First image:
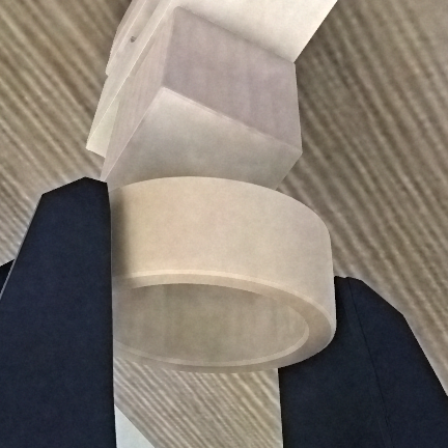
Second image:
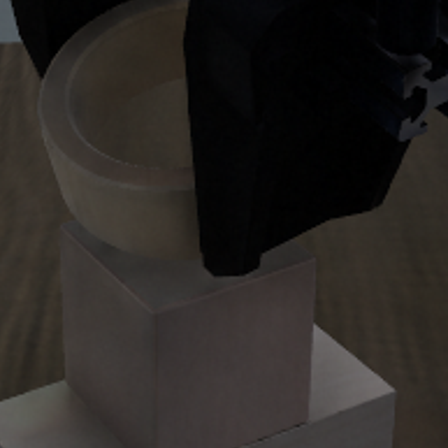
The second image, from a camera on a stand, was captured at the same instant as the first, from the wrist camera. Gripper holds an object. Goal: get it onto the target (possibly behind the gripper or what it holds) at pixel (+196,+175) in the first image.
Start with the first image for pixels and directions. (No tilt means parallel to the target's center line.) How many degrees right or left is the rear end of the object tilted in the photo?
2° right.

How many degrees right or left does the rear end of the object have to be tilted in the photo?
2° left.

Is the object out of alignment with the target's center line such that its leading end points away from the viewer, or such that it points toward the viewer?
Toward

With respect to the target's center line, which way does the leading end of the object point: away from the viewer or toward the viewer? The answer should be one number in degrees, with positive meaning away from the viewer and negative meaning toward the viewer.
-20
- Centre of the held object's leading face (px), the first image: [202, 239]
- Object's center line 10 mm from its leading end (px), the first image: [200, 299]
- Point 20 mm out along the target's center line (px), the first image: [188, 256]
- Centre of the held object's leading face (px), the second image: [196, 151]
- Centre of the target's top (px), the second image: [185, 239]
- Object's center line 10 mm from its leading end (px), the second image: [185, 103]
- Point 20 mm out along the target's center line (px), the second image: [185, 121]
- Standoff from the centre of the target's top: 15.7 mm
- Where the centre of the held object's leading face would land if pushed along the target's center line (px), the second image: [196, 243]
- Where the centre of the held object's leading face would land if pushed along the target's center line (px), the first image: [207, 177]

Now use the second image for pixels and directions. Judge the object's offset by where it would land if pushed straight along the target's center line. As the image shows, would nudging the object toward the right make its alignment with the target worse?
Yes

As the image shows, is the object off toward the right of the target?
Yes
